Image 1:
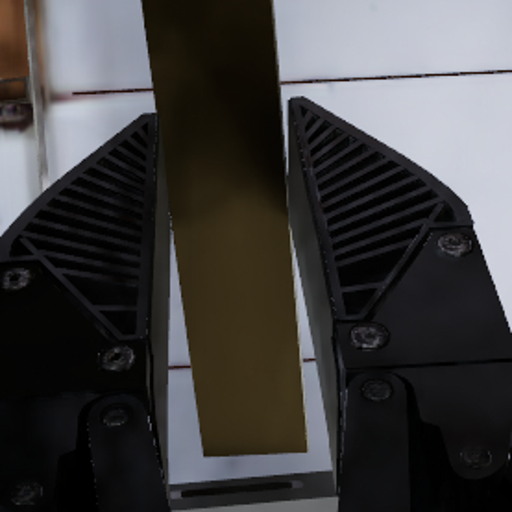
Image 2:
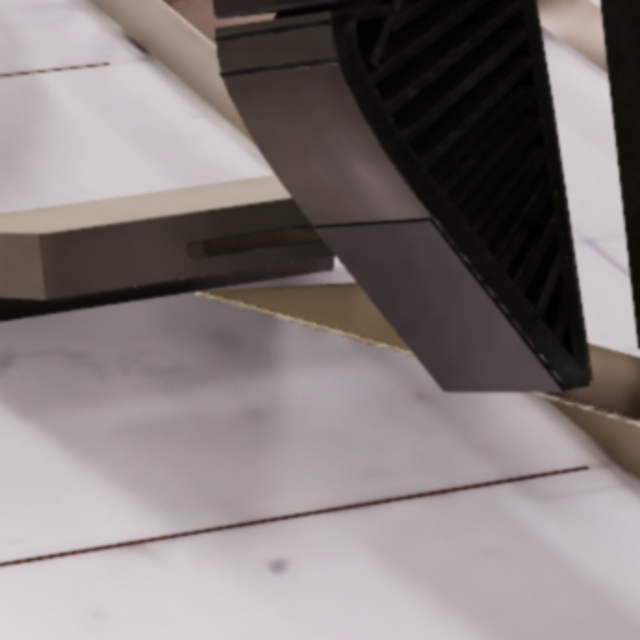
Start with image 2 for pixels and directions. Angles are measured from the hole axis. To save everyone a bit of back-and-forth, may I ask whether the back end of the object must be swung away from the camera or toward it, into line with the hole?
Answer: Toward
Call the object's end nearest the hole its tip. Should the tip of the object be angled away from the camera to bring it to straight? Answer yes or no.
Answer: yes
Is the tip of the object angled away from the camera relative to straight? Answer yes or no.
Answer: no
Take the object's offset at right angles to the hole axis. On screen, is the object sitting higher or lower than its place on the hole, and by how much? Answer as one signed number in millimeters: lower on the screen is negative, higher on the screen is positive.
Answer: -6.6 mm
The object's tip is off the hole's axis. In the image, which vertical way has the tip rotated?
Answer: Up
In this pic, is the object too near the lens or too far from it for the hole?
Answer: Too near
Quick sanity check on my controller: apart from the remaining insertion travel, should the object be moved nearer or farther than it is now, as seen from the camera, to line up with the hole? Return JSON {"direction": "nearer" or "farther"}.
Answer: {"direction": "farther"}
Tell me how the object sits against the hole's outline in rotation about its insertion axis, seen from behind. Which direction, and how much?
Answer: Clockwise, 5 degrees
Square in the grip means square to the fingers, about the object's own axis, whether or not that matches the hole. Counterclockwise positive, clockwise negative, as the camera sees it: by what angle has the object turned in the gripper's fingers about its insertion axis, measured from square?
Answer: -5°
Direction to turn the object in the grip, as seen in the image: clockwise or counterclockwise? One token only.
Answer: counterclockwise
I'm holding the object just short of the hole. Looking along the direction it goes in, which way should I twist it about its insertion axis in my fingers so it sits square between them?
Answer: Counterclockwise
